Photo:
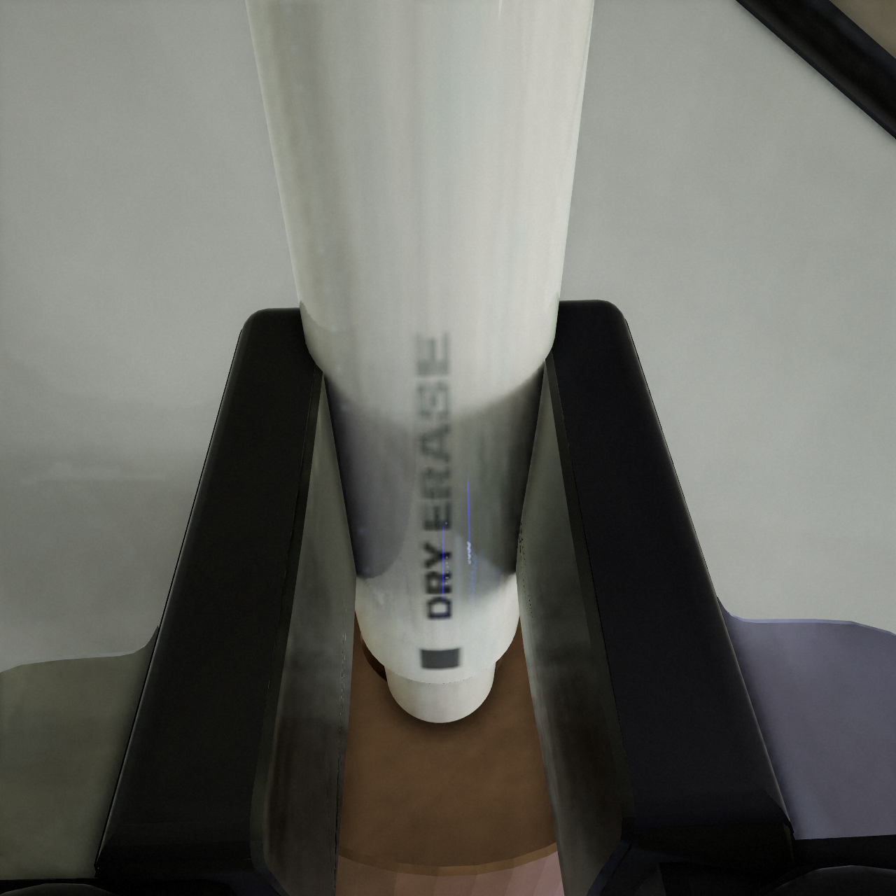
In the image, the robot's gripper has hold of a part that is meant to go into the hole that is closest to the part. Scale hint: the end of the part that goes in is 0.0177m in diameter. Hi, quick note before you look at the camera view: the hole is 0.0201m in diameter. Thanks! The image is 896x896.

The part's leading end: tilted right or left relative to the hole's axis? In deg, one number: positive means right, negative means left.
6
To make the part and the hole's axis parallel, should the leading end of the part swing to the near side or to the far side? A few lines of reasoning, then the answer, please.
If it were straight, the part would be seen about 41° from end-on
It's seen about 28° from end-on
Its rear end leans 41 - 28 = 13° to the near side, so its leading end points to the far side
Final answer: Near side
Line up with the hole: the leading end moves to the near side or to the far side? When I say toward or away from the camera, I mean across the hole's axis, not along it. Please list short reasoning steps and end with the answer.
Leading end at (440,674), hole at (432,637)
Gap along the axis ≈ 4.2 mm
Pushed straight in, it lands at (436,696)
Its miss has a component of 57.0 px to the near side
Scale that way ≈ 5.9 px/mm
Offset = 57.0 / 5.9 = 9.7 mm
Final answer: Far side
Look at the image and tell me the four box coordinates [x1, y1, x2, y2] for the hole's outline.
[360, 587, 503, 697]
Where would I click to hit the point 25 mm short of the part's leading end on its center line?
(436,546)
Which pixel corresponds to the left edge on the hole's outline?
(362,624)
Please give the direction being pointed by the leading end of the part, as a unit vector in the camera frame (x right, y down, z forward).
[0.01, 0.74, 0.68]
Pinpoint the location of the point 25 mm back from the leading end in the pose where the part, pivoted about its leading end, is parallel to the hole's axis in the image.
(470,513)
